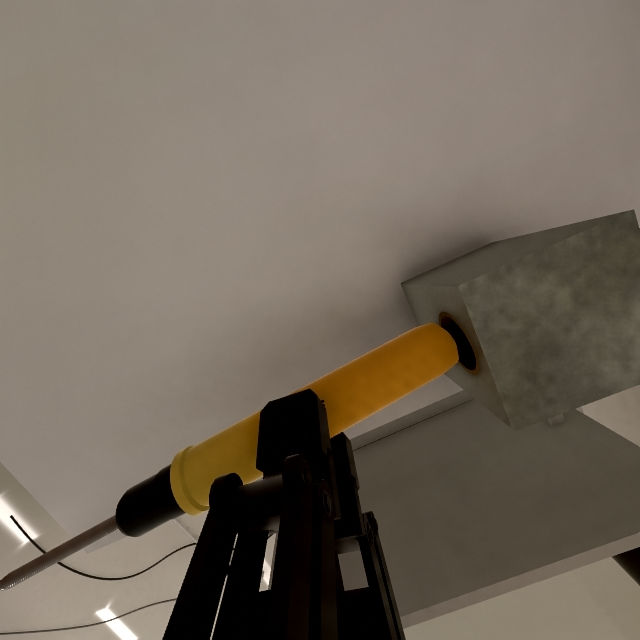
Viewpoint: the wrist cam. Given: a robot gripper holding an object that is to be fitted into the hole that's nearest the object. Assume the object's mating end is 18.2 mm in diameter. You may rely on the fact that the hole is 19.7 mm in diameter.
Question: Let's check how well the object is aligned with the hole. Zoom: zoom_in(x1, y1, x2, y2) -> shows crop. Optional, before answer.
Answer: zoom_in(280, 210, 500, 430)
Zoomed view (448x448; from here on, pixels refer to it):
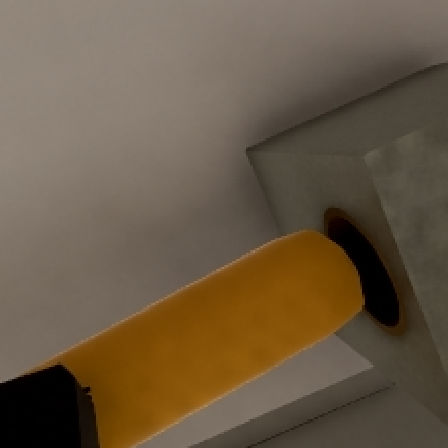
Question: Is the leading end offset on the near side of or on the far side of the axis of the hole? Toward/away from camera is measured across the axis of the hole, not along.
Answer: Far side
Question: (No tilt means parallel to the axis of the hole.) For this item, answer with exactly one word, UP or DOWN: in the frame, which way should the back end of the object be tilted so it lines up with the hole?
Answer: UP
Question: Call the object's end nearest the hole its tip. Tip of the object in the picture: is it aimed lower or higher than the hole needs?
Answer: higher
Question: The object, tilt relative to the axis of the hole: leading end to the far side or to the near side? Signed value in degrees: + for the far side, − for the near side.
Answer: +6
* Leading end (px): (339, 265)
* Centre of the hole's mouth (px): (360, 270)
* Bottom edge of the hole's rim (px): (392, 326)
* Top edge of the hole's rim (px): (331, 217)
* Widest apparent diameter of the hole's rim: 125 px
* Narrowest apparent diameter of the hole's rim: 40 px
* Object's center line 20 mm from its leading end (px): (238, 320)
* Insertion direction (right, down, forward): [0.91, -0.40, -0.09]
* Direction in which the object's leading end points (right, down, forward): [0.88, -0.47, 0.04]
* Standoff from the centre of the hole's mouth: 1.9 mm
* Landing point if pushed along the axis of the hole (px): (350, 260)
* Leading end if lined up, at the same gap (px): (349, 275)
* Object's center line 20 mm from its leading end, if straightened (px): (230, 310)
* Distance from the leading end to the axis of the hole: 3.1 mm
